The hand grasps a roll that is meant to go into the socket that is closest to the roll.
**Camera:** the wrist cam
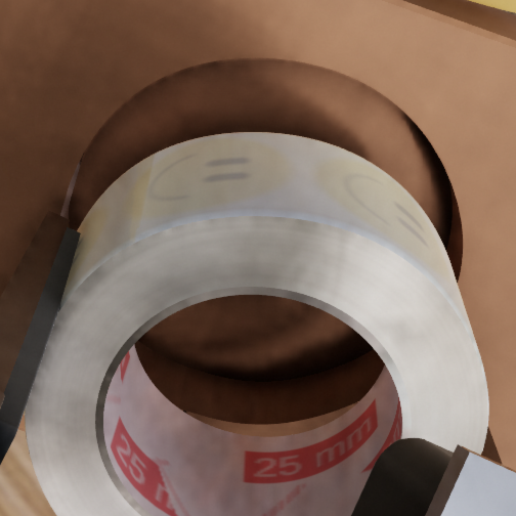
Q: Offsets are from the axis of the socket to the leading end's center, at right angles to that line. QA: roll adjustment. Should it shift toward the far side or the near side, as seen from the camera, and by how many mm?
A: Near side, 5 mm
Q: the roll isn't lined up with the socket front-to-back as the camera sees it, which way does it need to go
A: forward, toward the camera
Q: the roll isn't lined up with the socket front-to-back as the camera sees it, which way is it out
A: back, away from the camera
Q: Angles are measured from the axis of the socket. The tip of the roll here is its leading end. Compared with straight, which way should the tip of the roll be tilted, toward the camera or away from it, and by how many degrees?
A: Away from the camera, 2°
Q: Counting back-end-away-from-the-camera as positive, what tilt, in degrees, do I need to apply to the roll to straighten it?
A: -2 degrees
